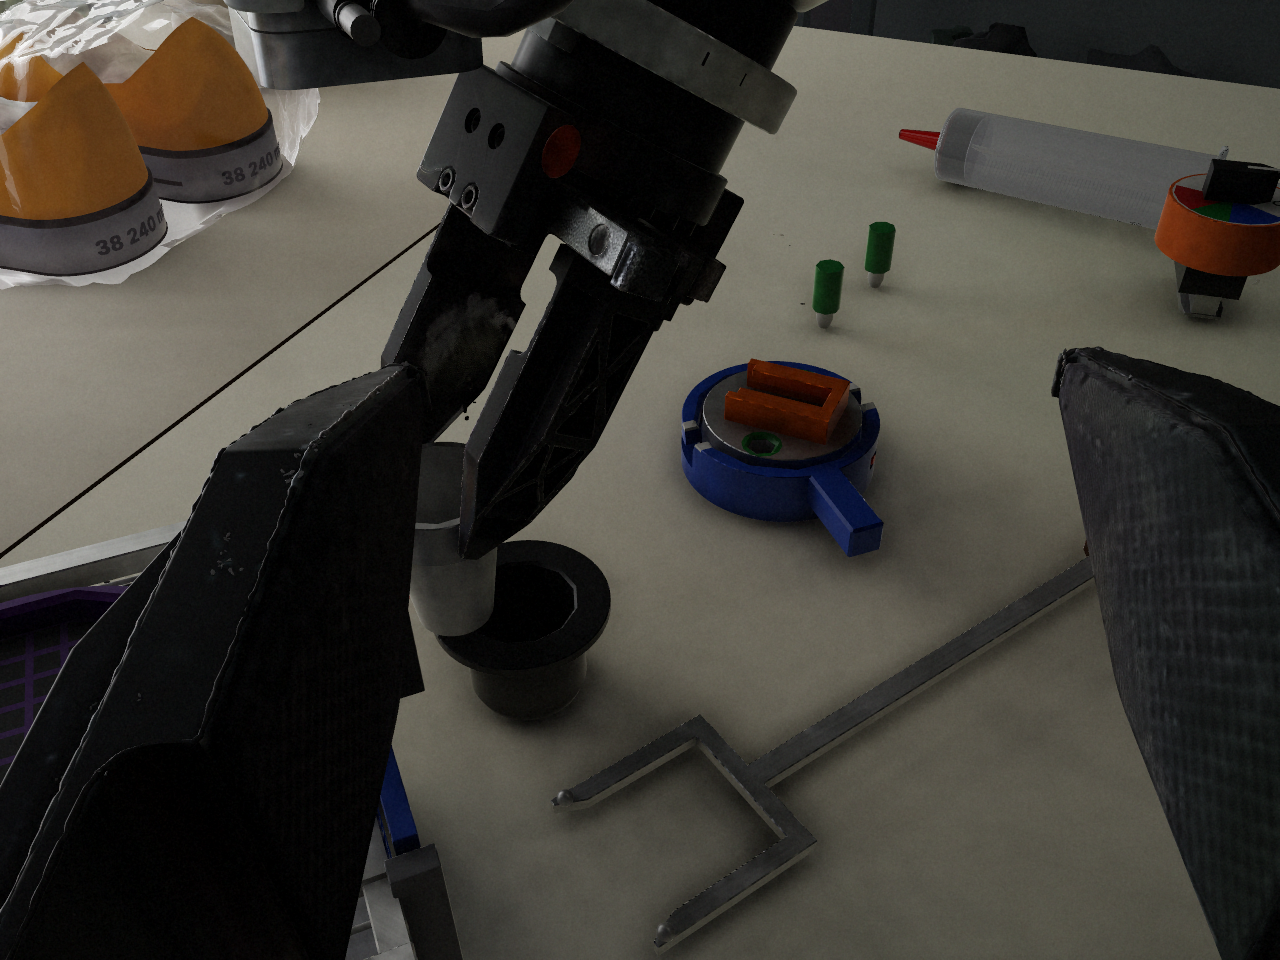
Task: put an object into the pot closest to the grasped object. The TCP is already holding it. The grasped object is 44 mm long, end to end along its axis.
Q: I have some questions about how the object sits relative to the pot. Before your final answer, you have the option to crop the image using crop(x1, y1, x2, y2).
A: crop(290, 450, 650, 810)
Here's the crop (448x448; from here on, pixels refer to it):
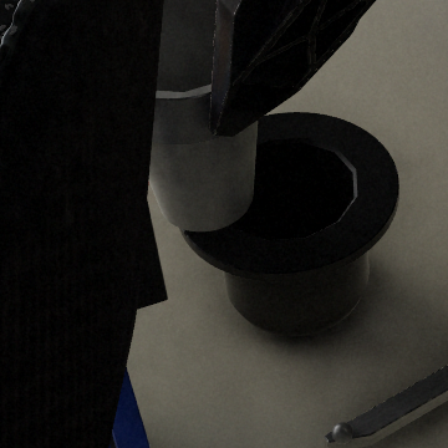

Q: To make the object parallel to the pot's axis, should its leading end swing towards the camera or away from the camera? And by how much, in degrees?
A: towards, 1.0°

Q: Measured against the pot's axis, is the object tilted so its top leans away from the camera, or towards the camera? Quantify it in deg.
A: towards, 1.0°

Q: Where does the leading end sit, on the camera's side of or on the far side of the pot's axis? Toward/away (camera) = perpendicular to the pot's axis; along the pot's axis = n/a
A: camera's side

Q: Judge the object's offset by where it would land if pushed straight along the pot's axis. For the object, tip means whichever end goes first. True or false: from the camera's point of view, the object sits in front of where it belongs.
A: True

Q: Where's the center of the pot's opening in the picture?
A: (286, 187)

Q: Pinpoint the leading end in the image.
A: (206, 197)

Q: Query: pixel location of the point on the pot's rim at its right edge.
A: (354, 176)

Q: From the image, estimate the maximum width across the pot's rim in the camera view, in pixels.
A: 138 px

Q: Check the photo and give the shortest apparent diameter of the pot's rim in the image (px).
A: 97 px

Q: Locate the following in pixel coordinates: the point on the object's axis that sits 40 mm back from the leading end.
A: (183, 57)

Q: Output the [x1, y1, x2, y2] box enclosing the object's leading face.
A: [158, 163, 254, 233]

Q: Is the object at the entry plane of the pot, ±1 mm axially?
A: no

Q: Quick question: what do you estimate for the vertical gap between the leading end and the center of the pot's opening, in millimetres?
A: 7.0 mm

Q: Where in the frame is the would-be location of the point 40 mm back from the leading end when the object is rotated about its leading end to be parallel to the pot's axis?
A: (182, 54)

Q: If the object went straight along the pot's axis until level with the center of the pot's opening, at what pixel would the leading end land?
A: (210, 220)

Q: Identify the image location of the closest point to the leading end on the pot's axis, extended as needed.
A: (284, 164)
